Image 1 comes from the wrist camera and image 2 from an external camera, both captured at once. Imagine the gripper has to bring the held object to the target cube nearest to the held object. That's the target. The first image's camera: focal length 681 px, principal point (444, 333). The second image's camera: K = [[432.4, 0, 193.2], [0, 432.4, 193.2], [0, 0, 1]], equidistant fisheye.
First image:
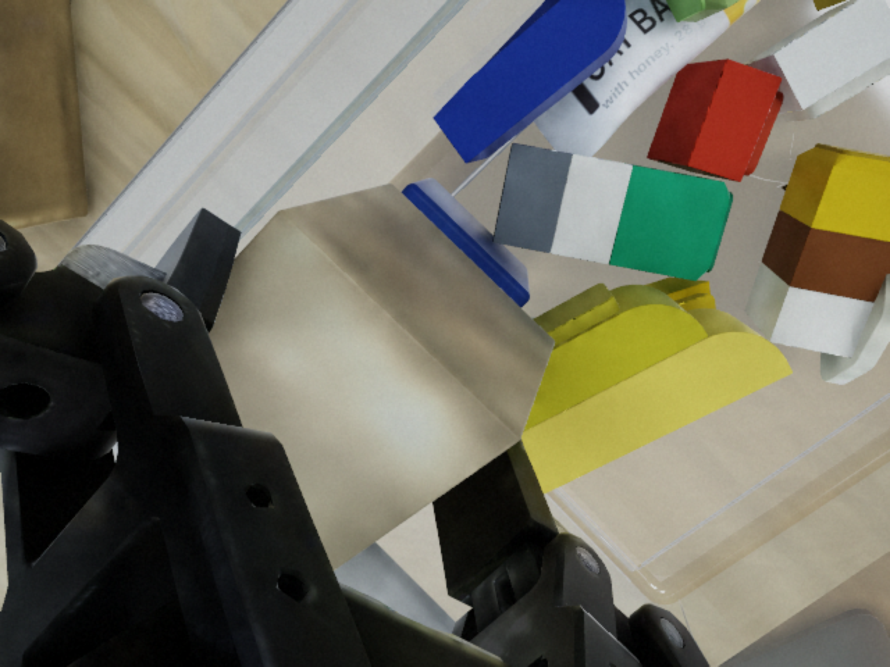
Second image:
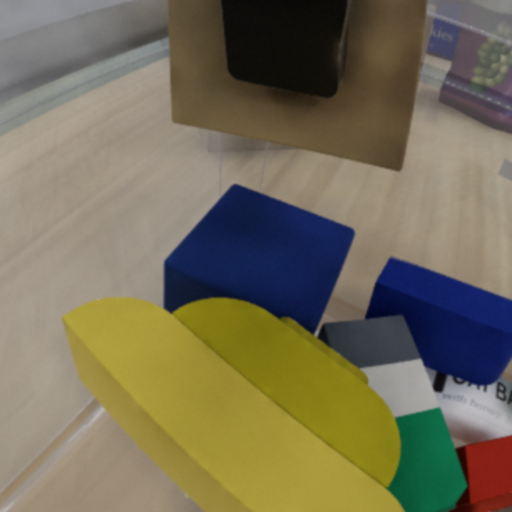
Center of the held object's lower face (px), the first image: (391, 334)
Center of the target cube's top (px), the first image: (416, 299)
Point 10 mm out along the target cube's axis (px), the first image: (411, 306)
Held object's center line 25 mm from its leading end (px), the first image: (352, 373)
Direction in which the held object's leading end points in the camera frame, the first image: [0.25, -0.32, 0.91]
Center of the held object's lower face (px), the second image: (306, 109)
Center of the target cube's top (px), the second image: (268, 243)
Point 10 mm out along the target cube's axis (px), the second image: (274, 220)
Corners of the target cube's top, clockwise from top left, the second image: (233, 180), (357, 227), (315, 329), (161, 260)
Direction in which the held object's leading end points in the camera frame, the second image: [0.05, 0.87, 0.50]
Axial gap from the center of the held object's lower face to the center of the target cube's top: 49.3 mm
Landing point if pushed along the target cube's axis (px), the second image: (275, 245)
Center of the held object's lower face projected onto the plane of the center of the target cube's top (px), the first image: (419, 293)

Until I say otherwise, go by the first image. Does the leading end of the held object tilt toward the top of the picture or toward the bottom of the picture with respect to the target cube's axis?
Up

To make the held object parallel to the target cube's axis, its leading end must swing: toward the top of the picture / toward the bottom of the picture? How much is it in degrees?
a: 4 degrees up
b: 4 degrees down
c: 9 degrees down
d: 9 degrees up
b

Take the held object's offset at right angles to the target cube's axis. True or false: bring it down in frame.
True

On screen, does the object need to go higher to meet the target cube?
No

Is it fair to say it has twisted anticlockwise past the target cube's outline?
No

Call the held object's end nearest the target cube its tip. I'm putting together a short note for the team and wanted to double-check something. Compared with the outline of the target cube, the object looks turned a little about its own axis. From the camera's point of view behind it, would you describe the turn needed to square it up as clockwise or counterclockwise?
Counterclockwise

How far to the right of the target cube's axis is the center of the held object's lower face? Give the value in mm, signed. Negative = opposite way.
1.2

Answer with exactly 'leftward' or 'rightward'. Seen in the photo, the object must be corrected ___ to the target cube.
leftward

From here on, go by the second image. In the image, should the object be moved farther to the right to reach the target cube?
No
